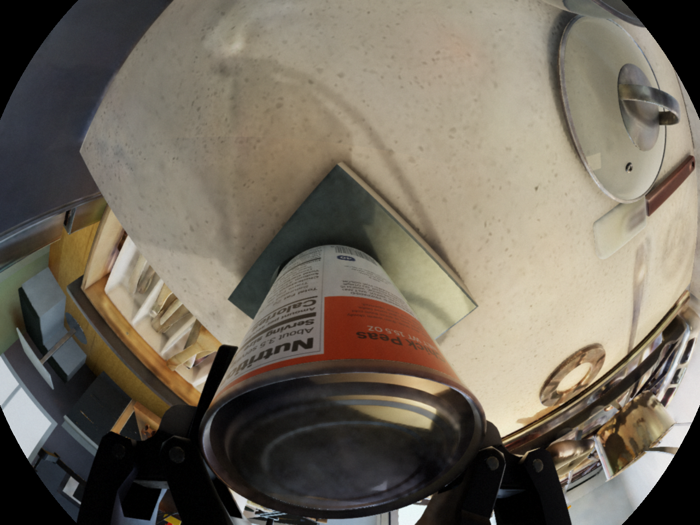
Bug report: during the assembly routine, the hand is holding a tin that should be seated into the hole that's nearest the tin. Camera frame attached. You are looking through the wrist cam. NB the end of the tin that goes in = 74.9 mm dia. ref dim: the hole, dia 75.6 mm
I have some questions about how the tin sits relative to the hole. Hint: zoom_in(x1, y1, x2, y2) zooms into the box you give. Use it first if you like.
zoom_in(170, 130, 560, 520)
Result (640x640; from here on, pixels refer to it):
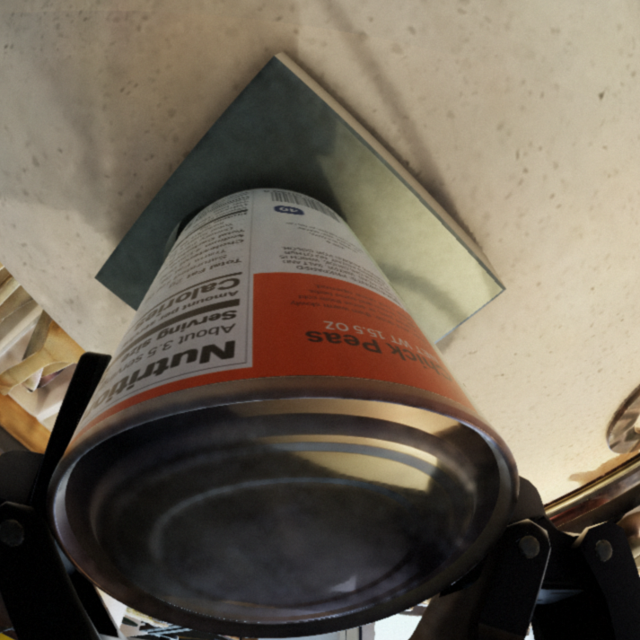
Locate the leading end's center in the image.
[267, 285]
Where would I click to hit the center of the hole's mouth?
[252, 283]
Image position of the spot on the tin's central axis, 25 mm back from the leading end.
[269, 317]
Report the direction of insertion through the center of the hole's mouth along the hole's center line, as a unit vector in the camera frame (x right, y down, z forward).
[0.07, -0.42, 0.91]
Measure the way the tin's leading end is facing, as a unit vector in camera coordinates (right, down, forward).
[-0.09, -0.25, 0.96]
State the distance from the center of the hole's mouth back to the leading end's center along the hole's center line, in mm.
9.5
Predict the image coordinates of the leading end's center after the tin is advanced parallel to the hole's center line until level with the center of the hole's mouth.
[270, 272]
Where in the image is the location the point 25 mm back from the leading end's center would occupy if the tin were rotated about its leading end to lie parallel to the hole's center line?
[258, 328]
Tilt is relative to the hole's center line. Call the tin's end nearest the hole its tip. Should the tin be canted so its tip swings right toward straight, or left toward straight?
Right
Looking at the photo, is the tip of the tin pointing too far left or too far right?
It's pointing too far left.
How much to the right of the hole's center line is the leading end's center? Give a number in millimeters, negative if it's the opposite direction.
6.0
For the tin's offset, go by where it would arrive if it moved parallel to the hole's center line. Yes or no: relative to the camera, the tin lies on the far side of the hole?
No
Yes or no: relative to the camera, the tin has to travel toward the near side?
No
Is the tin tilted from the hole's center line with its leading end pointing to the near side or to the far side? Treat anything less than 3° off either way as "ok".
Far side
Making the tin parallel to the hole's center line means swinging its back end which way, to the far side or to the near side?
Far side
